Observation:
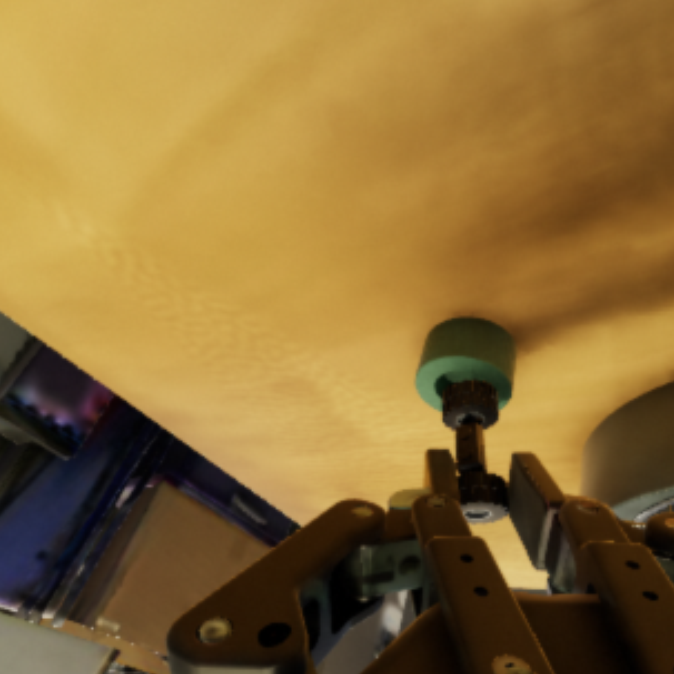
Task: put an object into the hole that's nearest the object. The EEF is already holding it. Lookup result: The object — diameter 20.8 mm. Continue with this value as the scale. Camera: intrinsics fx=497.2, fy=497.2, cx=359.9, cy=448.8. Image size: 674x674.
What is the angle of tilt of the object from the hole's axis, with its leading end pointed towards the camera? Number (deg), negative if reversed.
3
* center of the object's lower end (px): (468, 394)

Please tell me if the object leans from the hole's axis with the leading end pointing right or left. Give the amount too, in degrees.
left, 12°

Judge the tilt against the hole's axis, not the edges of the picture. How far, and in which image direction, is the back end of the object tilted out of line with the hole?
12° to the right

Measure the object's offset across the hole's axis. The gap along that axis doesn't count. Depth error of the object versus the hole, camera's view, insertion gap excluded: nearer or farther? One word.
nearer
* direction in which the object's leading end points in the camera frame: [0.05, -0.88, 0.48]
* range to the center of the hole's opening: 19.9 cm
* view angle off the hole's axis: 51°
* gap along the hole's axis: 3.6 mm
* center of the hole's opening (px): (462, 389)
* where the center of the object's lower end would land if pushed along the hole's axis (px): (470, 387)
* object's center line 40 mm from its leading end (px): (475, 490)
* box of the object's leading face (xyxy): [441, 378, 496, 409]
